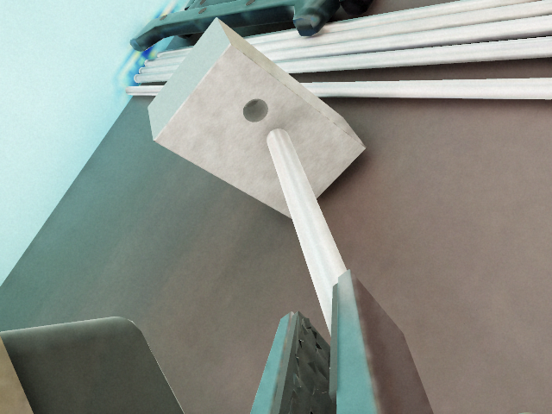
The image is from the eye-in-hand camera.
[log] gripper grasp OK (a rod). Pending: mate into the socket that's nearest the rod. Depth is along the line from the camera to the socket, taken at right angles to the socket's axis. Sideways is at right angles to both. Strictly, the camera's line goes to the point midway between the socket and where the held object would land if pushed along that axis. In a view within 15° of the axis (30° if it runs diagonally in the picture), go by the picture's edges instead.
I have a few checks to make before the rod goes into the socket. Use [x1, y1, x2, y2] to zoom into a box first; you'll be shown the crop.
[220, 90, 340, 210]
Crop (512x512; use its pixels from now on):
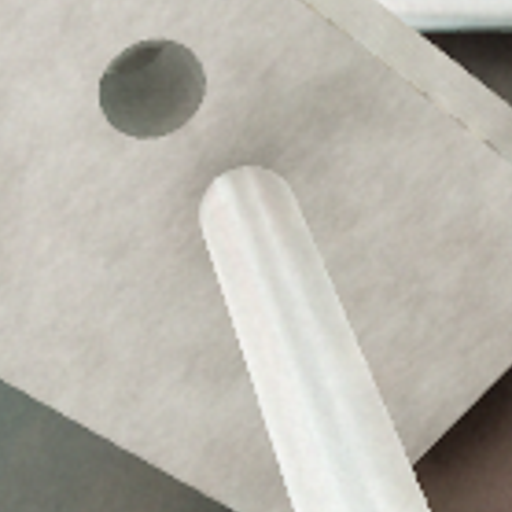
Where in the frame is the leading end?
(247, 211)
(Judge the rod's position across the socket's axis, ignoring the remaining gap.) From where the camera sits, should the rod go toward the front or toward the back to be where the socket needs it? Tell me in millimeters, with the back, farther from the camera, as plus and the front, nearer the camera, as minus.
-14 mm
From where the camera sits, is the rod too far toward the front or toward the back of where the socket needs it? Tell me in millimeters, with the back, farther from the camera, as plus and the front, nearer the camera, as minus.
+14 mm
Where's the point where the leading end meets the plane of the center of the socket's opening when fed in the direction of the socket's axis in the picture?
(222, 164)
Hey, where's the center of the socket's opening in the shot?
(152, 89)
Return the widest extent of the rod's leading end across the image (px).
97
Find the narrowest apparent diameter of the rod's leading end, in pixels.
88
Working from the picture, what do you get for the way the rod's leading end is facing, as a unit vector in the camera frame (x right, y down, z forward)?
[-0.15, -0.51, 0.85]
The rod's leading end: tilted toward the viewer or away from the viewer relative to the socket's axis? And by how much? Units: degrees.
9.9° away
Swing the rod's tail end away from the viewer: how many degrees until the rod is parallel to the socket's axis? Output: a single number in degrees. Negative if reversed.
9.9
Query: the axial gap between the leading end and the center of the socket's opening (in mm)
11
